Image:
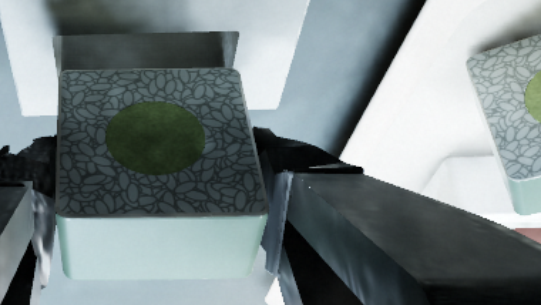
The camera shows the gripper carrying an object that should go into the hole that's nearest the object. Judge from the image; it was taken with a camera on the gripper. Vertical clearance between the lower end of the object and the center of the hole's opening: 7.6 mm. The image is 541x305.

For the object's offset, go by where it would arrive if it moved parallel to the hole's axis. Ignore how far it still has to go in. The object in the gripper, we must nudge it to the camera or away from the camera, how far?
To the camera, 1.7 mm.
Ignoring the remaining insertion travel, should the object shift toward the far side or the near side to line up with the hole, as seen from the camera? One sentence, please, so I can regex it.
It should shift toward the near side.
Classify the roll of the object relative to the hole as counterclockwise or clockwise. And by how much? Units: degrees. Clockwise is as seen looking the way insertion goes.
1° clockwise
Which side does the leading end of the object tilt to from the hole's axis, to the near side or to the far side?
Far side
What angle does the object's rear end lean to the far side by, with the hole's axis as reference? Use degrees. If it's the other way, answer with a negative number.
-7
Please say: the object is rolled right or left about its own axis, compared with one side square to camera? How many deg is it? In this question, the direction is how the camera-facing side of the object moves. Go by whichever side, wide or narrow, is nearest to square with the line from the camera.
4° right
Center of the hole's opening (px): (144, 68)
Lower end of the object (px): (147, 101)
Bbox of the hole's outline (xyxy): [51, 30, 240, 102]
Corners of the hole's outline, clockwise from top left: (51, 35), (240, 30), (227, 97), (60, 102)
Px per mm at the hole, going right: 4.6
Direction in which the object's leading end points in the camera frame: [-0.01, -0.80, 0.60]
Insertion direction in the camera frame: [-0.02, -0.87, 0.49]
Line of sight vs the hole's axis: 51°
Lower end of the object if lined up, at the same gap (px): (146, 96)
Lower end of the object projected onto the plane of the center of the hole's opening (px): (146, 73)
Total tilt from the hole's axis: 7°
